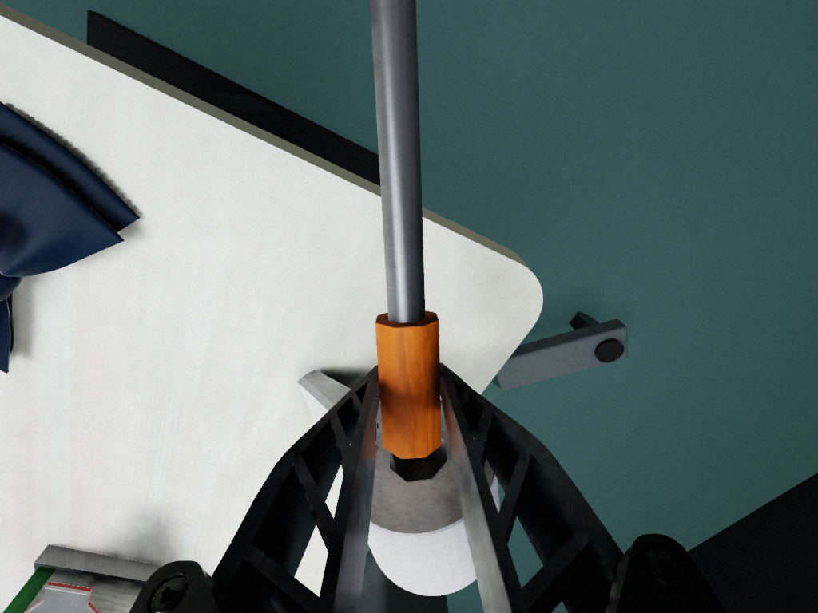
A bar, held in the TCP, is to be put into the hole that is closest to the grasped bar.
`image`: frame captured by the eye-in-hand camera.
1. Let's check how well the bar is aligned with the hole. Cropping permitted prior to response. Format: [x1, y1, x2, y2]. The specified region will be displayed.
[220, 160, 630, 570]
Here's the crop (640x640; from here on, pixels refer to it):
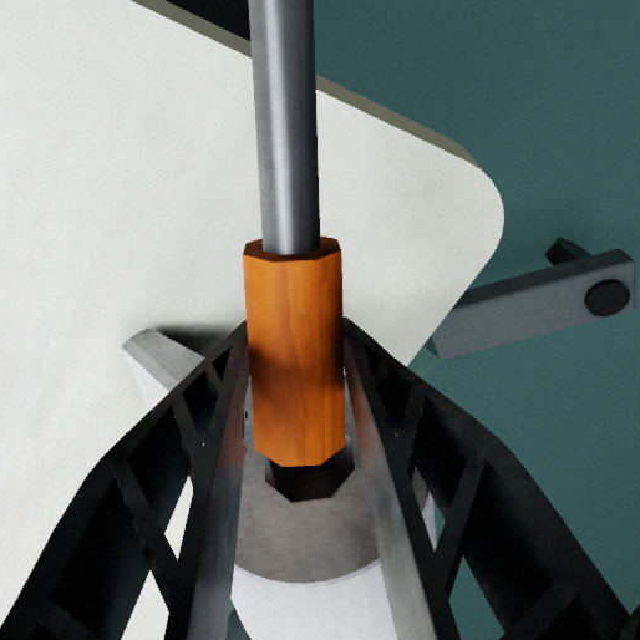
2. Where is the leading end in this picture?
[300, 437]
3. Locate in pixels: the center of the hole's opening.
[308, 458]
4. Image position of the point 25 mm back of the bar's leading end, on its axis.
[294, 318]
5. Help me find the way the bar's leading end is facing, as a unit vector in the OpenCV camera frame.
[0.04, 0.97, 0.25]
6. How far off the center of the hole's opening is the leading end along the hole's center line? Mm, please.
15.1 mm
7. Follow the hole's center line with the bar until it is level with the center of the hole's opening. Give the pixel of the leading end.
[311, 485]
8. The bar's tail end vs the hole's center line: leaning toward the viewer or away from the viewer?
away
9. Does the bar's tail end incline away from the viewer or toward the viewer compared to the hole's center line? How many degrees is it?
14° away
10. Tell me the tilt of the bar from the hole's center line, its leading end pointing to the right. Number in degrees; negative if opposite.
-10
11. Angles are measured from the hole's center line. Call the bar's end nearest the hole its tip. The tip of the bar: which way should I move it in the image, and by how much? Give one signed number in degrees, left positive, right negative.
-10°
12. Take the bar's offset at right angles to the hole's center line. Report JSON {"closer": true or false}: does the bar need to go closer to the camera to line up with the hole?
{"closer": false}
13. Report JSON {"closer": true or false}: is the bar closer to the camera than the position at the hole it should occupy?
{"closer": true}
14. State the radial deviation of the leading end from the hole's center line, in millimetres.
6.5
